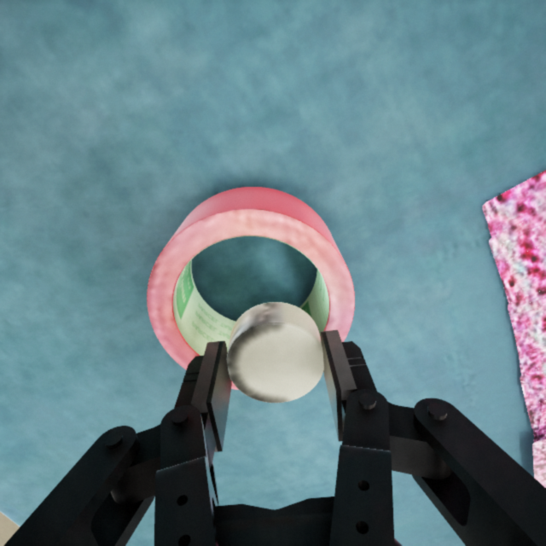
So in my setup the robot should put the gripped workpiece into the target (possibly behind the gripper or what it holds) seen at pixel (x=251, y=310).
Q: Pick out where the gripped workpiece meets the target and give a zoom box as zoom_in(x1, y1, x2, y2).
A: zoom_in(110, 170, 440, 500)
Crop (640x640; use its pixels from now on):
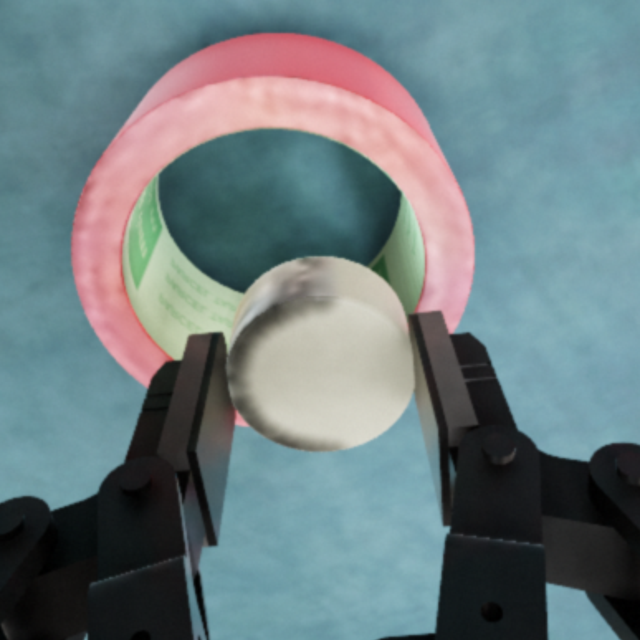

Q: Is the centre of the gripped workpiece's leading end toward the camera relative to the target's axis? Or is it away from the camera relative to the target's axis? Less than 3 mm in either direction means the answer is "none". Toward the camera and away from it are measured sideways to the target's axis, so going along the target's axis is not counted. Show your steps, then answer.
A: Leading end at [319, 331], target at [274, 273]
Gap along the axis ≈ 14.5 mm
Pushed straight in, it lands at [318, 298]
Its miss has a component of 24.6 px away from the camera
Scale that way ≈ 3.45 px/mm
Offset = 24.6 / 3.45 = 7.1 mm
Final answer: Away

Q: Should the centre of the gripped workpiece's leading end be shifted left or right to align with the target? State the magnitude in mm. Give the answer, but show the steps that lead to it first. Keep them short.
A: Leading end at [319, 331], target at [274, 273]
Gap along the axis ≈ 14.5 mm
Pushed straight in, it lands at [318, 298]
Its miss has a component of 44.9 px right
Scale that way ≈ 3.99 px/mm
Offset = 44.9 / 3.99 = 11.3 mm
Final answer: Left, 11.3 mm
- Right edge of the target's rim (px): [426, 275]
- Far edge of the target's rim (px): [273, 395]
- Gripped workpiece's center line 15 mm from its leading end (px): [320, 370]
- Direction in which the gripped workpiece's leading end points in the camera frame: [-0.01, -0.39, 0.92]
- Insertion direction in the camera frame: [-0.01, -0.41, 0.91]
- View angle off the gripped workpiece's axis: 34 degrees
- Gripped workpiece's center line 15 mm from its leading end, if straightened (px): [321, 371]
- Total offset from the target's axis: 13.3 mm
